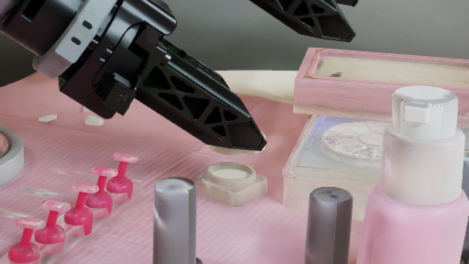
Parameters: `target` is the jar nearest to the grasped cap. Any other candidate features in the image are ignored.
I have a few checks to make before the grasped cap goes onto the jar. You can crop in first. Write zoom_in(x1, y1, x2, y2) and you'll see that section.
zoom_in(180, 110, 280, 210)
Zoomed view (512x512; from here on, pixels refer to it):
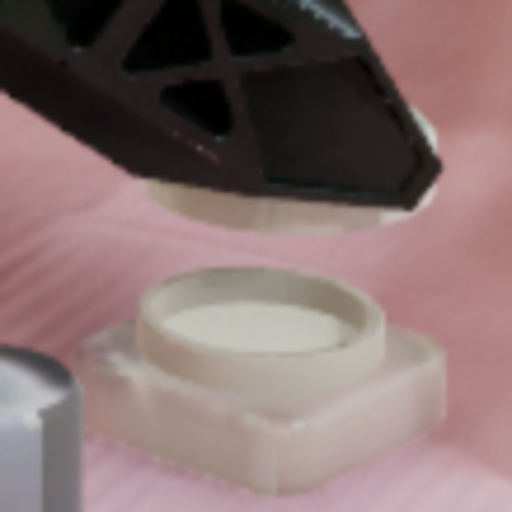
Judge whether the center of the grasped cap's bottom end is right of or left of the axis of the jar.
Right
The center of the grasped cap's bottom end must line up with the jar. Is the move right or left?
Left
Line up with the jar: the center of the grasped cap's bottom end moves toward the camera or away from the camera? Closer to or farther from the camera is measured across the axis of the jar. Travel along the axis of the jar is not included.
Toward
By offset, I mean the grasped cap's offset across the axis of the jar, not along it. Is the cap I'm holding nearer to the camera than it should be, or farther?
It's farther than it should be.
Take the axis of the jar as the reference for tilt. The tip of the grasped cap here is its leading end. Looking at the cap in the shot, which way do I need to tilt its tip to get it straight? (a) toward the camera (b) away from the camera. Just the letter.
b
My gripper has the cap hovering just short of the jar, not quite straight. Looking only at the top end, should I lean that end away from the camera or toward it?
Toward the camera.
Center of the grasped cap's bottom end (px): [287, 185]
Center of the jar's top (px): [262, 310]
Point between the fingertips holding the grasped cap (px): [385, 150]
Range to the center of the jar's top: 57.0 cm
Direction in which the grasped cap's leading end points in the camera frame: [-0.01, 0.95, 0.31]
